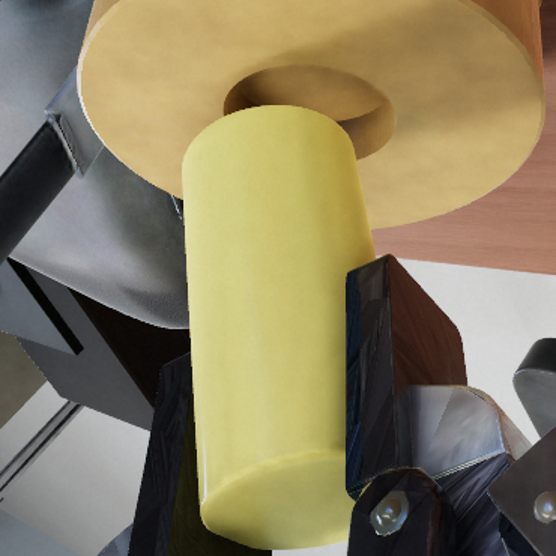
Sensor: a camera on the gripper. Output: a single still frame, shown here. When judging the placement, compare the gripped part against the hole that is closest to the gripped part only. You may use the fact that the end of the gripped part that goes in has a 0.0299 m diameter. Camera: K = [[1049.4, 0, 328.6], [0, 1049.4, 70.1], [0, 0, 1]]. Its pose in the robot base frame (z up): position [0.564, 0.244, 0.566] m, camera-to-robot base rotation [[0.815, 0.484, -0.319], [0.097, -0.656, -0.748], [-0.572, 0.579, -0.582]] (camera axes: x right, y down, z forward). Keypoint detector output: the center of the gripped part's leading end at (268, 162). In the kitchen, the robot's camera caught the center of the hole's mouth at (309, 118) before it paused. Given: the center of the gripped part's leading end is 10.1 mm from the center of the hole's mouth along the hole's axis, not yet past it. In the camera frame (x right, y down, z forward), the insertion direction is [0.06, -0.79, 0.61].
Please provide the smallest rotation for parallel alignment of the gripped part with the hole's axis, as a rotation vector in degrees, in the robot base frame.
[7, -11, -5]

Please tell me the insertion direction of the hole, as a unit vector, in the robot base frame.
[-0.52, 0.07, -0.85]

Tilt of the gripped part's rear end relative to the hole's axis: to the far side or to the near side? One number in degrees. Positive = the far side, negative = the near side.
-9

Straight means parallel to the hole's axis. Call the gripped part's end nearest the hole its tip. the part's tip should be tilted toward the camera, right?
yes

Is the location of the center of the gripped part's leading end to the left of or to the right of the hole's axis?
Left

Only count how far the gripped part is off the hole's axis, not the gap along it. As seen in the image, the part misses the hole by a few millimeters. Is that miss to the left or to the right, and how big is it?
To the left, 6 mm
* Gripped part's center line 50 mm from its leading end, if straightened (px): (234, 455)

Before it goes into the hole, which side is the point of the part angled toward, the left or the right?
It's angled toward the left.

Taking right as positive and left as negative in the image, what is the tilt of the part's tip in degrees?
-11°
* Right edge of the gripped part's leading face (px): (353, 159)
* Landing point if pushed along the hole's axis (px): (274, 115)
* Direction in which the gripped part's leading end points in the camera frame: [-0.14, -0.70, 0.70]
